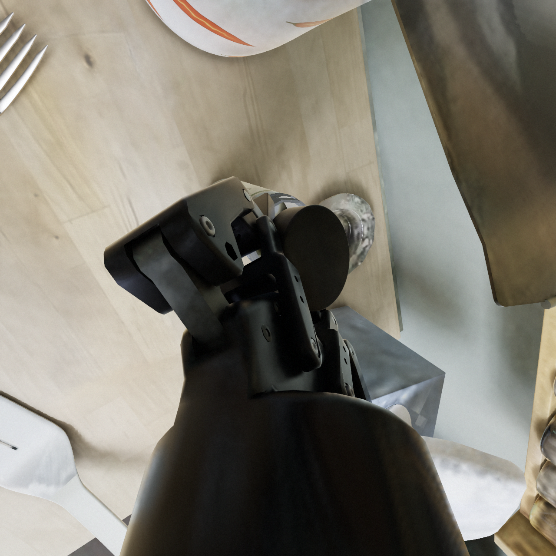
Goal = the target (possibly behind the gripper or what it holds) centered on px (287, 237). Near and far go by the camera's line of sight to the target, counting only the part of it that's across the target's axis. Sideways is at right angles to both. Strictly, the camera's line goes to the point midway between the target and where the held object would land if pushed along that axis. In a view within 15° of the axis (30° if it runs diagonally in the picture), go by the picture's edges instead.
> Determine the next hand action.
Swing the gripped object's rear end 21° toward the bottom of the picture and 9° toward the viewer, pivoting on its leading end. Shift the gripped object 6.8 mm toward the top of the picture and 5.8 mm away from the viewer. Then guide it straight on.
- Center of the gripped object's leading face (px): (298, 258)
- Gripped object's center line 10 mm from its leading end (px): (313, 258)
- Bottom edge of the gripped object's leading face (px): (286, 306)
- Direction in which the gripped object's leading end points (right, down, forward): [-0.68, -0.04, 0.73]
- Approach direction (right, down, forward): [-0.44, -0.34, 0.83]
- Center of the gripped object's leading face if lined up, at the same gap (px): (313, 251)
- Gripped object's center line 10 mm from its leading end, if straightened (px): (308, 264)
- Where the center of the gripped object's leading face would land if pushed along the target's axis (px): (274, 243)
